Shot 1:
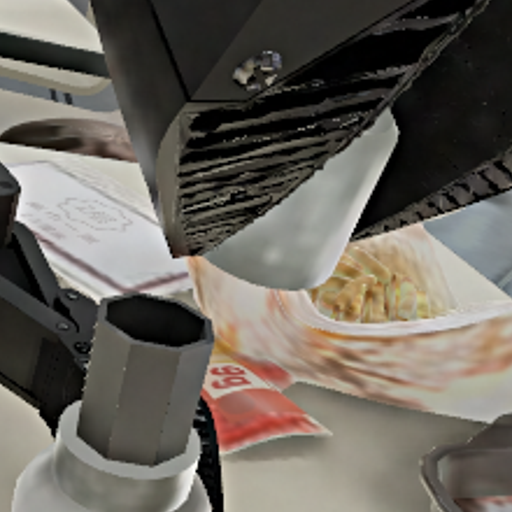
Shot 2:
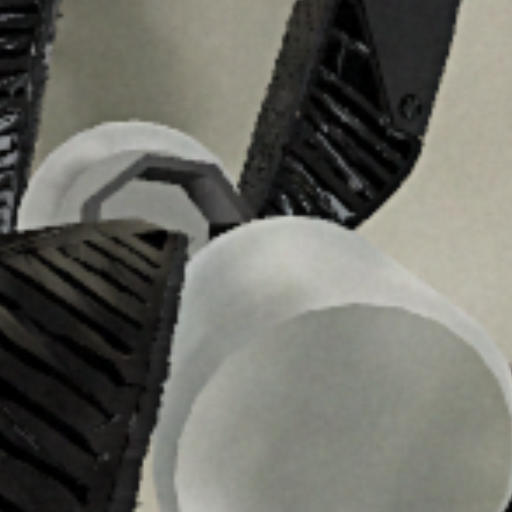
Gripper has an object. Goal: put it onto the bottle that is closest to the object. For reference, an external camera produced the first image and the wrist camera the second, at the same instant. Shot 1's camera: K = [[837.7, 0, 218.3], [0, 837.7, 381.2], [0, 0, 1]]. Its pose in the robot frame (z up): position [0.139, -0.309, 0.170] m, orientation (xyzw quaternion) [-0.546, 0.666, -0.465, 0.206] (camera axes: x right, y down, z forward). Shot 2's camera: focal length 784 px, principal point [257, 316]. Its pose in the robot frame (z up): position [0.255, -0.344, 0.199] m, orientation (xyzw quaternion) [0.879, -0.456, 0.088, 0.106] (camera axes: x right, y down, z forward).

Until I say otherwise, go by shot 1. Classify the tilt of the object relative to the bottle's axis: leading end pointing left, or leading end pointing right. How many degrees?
left, 5 deg
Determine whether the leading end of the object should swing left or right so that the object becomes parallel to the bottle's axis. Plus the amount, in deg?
right, 5 deg
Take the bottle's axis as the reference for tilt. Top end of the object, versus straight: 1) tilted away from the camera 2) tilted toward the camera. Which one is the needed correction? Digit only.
1
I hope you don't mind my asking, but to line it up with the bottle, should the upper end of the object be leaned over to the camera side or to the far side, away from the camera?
Far side
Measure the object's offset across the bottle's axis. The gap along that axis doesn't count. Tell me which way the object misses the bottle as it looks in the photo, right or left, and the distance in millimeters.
Right, 13.5 millimeters
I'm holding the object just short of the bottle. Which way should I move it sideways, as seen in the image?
Left.
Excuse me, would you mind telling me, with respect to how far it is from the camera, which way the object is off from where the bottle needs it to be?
Too far from the camera
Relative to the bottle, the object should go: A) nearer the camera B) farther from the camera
A
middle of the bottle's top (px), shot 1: [156, 319]
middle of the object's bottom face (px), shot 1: [258, 239]
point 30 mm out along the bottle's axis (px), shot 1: [193, 150]
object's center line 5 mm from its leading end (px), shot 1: [268, 214]
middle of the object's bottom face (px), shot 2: [286, 348]
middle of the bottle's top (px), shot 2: [172, 243]
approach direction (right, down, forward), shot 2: [-0.25, -0.11, 0.96]
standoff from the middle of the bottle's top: 17.9 mm
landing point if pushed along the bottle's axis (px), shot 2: [245, 327]
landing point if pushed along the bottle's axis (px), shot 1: [232, 332]
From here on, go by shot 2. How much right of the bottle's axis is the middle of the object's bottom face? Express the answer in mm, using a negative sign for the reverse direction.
8.9
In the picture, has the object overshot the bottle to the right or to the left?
It has overshot to the right.
